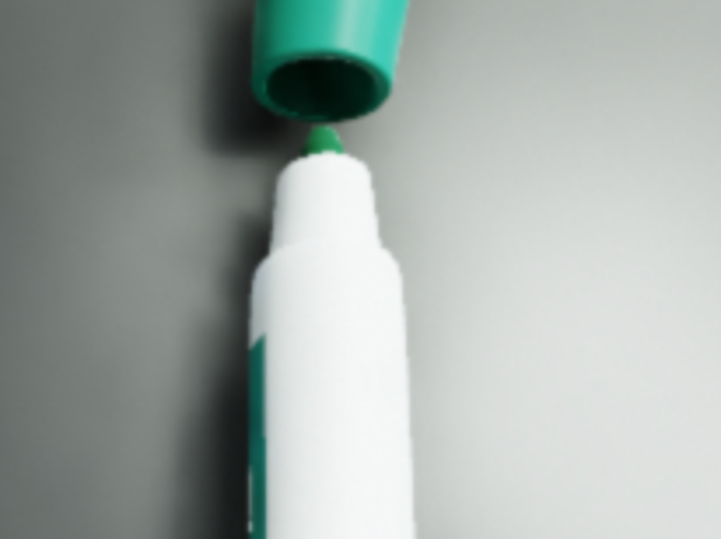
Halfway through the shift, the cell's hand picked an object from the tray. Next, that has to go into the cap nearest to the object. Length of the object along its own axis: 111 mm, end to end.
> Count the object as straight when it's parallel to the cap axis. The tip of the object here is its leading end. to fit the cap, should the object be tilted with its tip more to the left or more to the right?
right

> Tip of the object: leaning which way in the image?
Left

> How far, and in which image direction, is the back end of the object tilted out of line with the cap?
7.9° to the right

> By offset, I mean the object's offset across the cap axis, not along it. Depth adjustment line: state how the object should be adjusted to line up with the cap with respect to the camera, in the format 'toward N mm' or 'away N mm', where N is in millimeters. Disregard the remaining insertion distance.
toward 5.1 mm

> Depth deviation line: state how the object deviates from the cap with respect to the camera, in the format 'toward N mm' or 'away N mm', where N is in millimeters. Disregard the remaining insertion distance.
away 5.1 mm

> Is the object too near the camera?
No

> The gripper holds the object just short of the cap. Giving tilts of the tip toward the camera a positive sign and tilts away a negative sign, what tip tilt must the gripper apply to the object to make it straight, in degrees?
+8.8°

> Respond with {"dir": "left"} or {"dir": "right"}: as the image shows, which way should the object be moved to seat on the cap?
{"dir": "left"}

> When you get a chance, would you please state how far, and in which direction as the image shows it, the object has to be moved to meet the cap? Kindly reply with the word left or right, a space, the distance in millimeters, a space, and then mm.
left 0.9 mm

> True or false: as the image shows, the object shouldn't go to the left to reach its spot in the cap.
False
